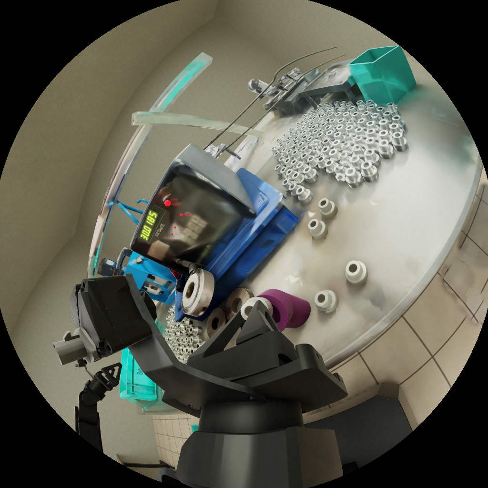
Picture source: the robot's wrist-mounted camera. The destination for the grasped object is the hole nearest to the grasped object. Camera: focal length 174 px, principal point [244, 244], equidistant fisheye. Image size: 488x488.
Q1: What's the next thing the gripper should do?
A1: Tilt the grasped object's rear end 2 degrees right and 16 degrees down in the image, pivoting on its leading end. Shift the grasped object 5.2 mm right and 8.4 mm down in the image. Then slide it straight in.
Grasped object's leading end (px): [259, 310]
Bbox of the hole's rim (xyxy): [253, 302, 280, 328]
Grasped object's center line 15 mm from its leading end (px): [254, 311]
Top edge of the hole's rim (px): [266, 302]
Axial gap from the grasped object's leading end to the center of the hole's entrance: 7.1 mm
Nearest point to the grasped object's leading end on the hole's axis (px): [264, 318]
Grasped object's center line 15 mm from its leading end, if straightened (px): [254, 315]
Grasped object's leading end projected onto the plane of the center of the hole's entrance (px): [262, 308]
